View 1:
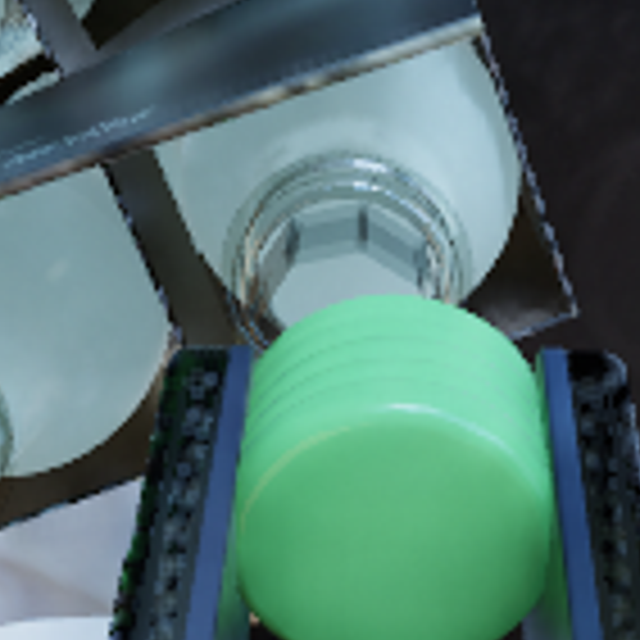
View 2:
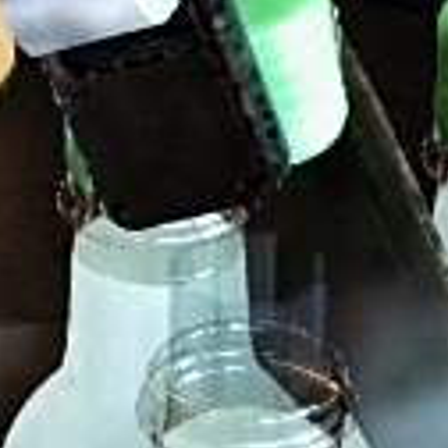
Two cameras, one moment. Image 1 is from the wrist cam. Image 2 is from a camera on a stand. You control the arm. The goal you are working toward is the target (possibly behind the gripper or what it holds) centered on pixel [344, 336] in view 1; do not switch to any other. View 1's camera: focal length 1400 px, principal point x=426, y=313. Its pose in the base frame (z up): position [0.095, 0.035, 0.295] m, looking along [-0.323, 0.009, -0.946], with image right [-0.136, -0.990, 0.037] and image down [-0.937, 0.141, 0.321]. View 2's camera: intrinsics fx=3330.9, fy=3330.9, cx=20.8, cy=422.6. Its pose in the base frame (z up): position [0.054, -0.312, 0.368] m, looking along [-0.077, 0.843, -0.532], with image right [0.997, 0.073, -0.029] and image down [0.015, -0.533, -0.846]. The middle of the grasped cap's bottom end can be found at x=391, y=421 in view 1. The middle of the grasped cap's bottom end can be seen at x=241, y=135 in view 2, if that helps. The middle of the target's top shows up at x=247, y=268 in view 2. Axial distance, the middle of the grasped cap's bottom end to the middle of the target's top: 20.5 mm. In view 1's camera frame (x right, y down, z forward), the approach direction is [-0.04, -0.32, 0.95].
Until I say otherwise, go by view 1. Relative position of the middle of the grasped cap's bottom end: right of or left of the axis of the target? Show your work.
Leading end at x=391, y=421, target at x=344, y=336
Gap along the axis ≈ 20.5 mm
Pushed straight on, it lands at x=388, y=338
Its miss has a component of 44.1 px right
Scale that way ≈ 10.2 px/mm
Offset = 44.1 / 10.2 = 4.3 mm
Answer: Right

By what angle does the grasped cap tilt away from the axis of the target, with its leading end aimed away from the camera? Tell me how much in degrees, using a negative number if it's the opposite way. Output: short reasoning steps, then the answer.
Leading end at x=391, y=421
10 mm back along its center line: x=391, y=490
If it were straight, that would be at x=393, y=471
The difference has a component of 19.8 px away from the camera
At about 11.67 px/mm, that's 19.8 / 11.67 = 1.7 mm
Its tail end leans asin(1.7 / 10) = 10° that way, so its leading end points toward the camera
Answer: -10

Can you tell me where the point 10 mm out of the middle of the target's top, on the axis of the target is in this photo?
x=342, y=373

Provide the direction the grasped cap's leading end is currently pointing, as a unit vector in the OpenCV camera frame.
[-0.02, -0.48, 0.88]

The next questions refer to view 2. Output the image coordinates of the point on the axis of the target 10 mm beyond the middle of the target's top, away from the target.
x=248, y=196

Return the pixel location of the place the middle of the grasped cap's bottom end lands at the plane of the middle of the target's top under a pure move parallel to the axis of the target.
x=240, y=285

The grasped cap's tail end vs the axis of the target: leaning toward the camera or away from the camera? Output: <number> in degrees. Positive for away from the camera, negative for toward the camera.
+3

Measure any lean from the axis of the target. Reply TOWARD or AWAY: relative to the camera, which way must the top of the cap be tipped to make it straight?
TOWARD
